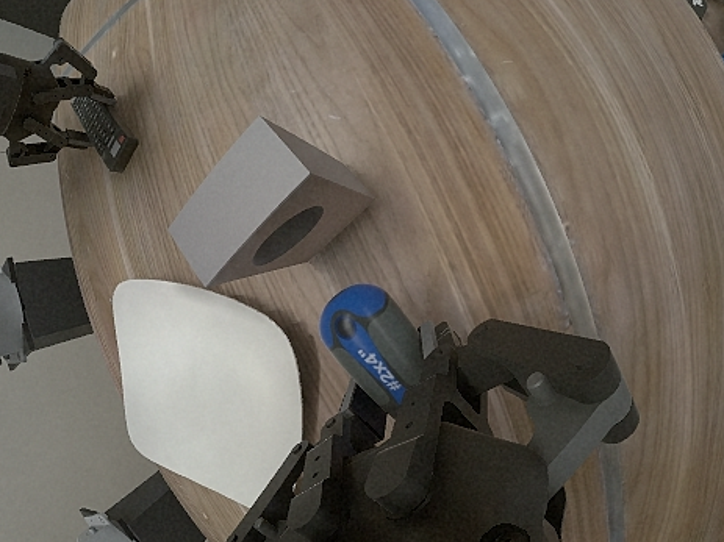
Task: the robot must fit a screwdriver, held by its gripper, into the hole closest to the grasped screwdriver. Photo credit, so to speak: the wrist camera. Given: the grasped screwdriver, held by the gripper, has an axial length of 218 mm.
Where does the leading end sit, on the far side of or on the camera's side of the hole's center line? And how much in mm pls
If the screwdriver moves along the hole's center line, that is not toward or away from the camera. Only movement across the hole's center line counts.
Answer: Can't tell exactly from this view: probably between 6 mm to the camera's side and 6 mm to the far side. I'd look again from closer, or from another side.
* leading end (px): (336, 294)
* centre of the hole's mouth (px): (288, 236)
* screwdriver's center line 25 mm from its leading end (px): (370, 337)
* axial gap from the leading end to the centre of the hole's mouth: 36 mm
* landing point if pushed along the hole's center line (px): (288, 235)
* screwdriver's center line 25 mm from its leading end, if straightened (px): (371, 336)
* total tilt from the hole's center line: 2°
